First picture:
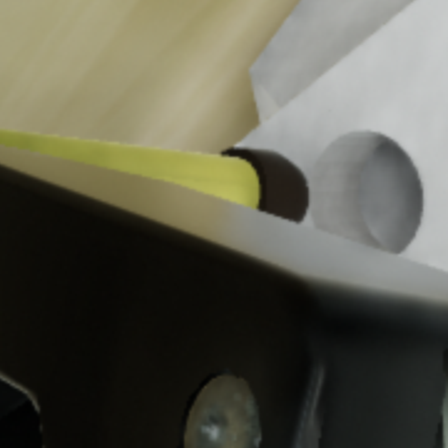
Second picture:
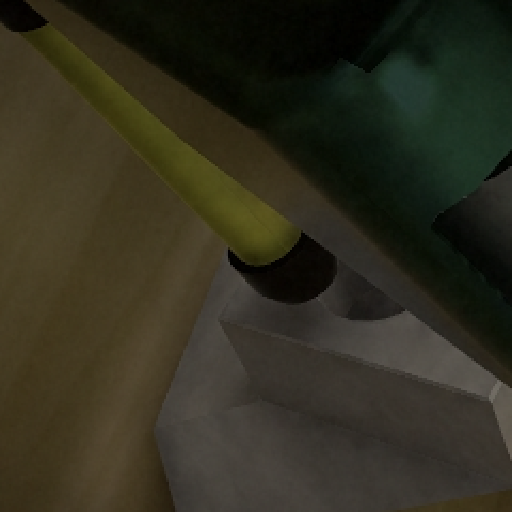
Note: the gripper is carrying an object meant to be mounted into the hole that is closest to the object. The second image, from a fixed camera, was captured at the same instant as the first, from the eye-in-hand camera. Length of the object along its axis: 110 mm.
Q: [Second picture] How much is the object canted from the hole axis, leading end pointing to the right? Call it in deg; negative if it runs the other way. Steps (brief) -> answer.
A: Leading end at x=303, y=276
10 mm back along its center line: x=266, y=227
If it were straight, that would be at x=280, y=226
The difference has a component of 12.5 px to the left
At about 7.96 px/mm, that's 12.5 / 7.96 = 1.6 mm
Its rear end leans asin(1.6 / 10) = 9° that way, so its leading end points to the right
Answer: 9

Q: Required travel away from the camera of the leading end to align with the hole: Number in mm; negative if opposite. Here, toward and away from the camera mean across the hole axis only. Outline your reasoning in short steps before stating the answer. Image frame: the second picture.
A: The second picture: leading end at x=303, y=276, hole at x=378, y=267
The first picture: leading end at x=281, y=197, hole at x=365, y=197
Let g be the gap along the axis, d the offset away from the second picture's camera, and s the offset to the right in the second picture
s ≈ -9.6 mm
In the second picture it looks 2.6 mm out along the axis: 0.67 g + 0.74 d + 0.03 s = 2.6
In the first picture it looks -0.6 mm across the axis (down is positive): -0.98 d + 0.21 s = -0.6
Solving: g = 5.9 mm, d = -1.4 mm
Answer: 1.4

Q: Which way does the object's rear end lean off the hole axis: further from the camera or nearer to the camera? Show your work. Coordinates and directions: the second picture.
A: If it were straight, the object would be seen about 43° from end-on
It's seen about 50° from end-on
Its rear end leans 50 - 43 = 7° further from the camera, so its leading end points nearer to the camera
Answer: Further

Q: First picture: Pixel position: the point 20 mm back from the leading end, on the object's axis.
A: x=175, y=180

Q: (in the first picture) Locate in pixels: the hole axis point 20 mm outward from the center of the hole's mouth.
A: x=282, y=201

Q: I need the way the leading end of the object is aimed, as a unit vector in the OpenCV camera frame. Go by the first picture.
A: [0.60, 0.10, 0.79]

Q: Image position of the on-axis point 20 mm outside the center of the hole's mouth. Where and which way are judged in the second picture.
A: x=338, y=165

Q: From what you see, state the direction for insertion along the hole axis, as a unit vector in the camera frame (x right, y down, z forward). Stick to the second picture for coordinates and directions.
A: [0.30, 0.57, 0.77]

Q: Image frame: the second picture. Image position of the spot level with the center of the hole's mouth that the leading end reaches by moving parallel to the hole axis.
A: x=315, y=303

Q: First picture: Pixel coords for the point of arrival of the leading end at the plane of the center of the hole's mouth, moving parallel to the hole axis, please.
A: x=304, y=196
